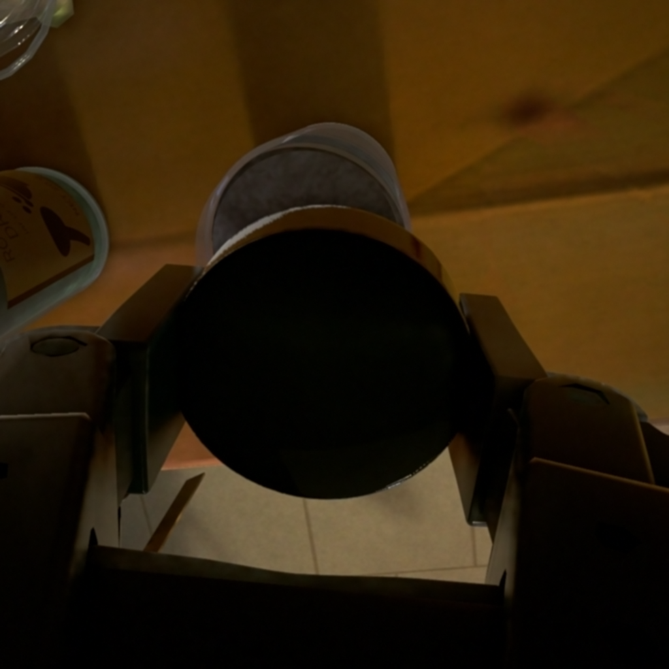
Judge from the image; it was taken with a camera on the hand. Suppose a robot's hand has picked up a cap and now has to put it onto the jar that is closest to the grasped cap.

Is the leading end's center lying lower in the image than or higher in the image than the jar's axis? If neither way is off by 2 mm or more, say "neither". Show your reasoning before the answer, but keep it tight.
Leading end at [326, 340], jar at [305, 248]
Gap along the axis ≈ 26.1 mm
Pushed straight on, it lands at [334, 295]
Its miss has a component of 47.0 px toward the bottom of the picture
Scale that way ≈ 4.96 px/mm
Offset = 47.0 / 4.96 = 9.5 mm
=> lower
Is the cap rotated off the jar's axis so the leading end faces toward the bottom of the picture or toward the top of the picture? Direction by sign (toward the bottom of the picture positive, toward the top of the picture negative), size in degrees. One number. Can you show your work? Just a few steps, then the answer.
Leading end at [326, 340]
10 mm back along its center line: [321, 369]
If it were straight, that would be at [322, 363]
The difference has a component of 6.5 px toward the bottom of the picture
At about 6.27 px/mm, that's 6.5 / 6.27 = 1.0 mm
Its tail end leans asin(1.0 / 10) = 6° that way, so its leading end points toward the top of the picture
=> -6
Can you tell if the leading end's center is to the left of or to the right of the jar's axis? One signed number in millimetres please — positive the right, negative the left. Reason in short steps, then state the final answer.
Leading end at [326, 340], jar at [305, 248]
Gap along the axis ≈ 26.1 mm
Pushed straight on, it lands at [334, 295]
Its miss has a component of 29.1 px to the right
Scale that way ≈ 5.08 px/mm
Offset = 29.1 / 5.08 = 5.7 mm
=> 5.7
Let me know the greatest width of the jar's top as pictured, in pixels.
191 px
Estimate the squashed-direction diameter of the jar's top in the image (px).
181 px
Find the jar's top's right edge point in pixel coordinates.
[400, 249]
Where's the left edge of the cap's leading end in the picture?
[190, 337]
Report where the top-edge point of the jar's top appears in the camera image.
[304, 150]
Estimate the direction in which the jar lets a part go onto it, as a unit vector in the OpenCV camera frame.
[0.05, -0.33, 0.94]
